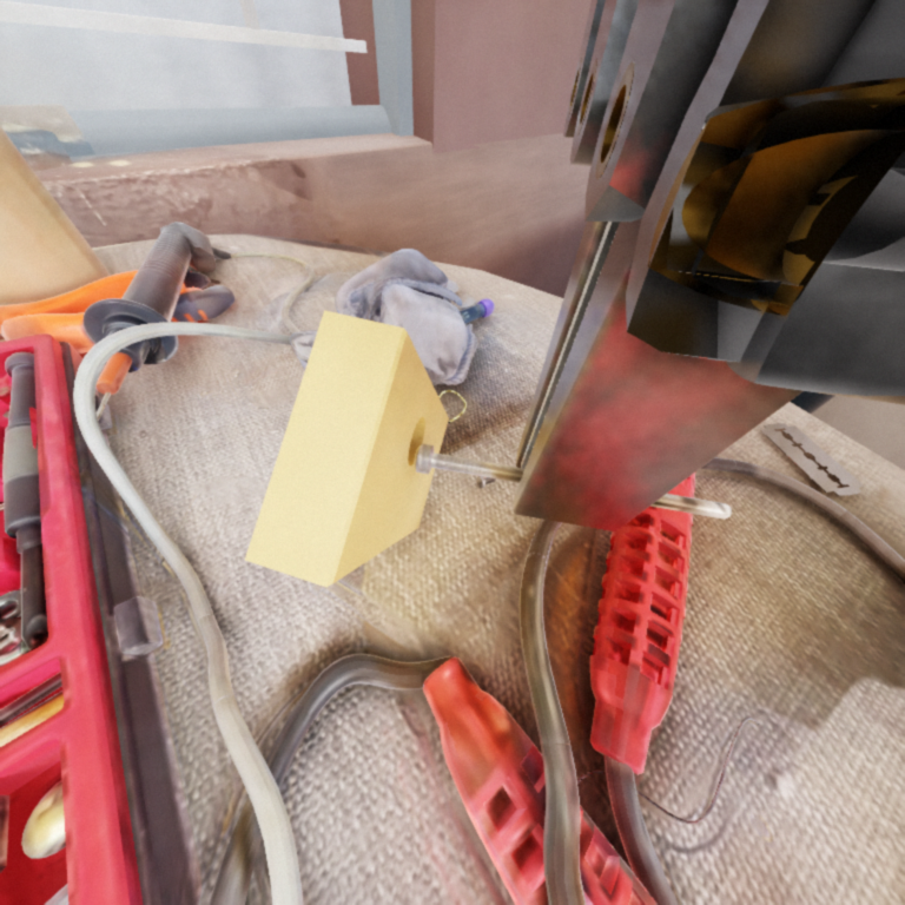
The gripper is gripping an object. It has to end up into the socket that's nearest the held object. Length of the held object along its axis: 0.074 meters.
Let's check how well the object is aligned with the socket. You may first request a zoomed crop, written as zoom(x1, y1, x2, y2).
zoom(330, 360, 530, 560)
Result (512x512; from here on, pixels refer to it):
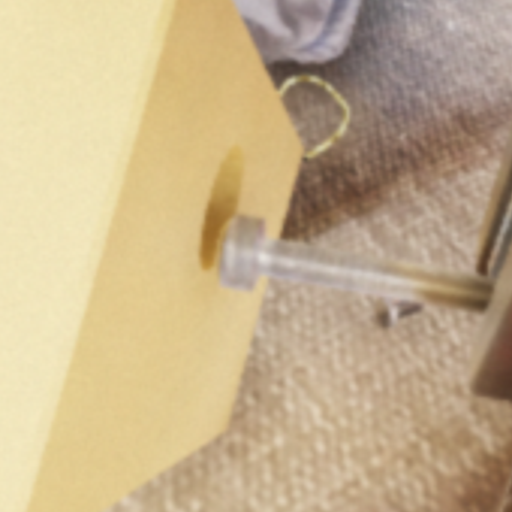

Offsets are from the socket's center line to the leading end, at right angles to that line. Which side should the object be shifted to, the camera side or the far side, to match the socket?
The far side, 2.8 mm.

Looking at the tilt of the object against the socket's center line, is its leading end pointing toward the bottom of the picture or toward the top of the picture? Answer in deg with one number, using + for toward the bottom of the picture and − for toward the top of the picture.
5

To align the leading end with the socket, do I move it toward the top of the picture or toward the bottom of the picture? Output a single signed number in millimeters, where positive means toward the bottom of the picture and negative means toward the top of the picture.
-3.9

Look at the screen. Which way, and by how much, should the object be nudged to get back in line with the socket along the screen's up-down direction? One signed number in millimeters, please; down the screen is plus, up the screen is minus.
-3.9 mm
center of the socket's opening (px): (222,208)
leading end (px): (220,248)
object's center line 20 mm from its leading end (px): (428,285)
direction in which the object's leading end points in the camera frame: [-0.98, -0.17, 0.06]
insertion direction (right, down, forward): [-0.96, -0.25, 0.12]
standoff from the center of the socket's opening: 1.5 mm
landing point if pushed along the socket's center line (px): (205,244)
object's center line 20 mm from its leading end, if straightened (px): (424,304)
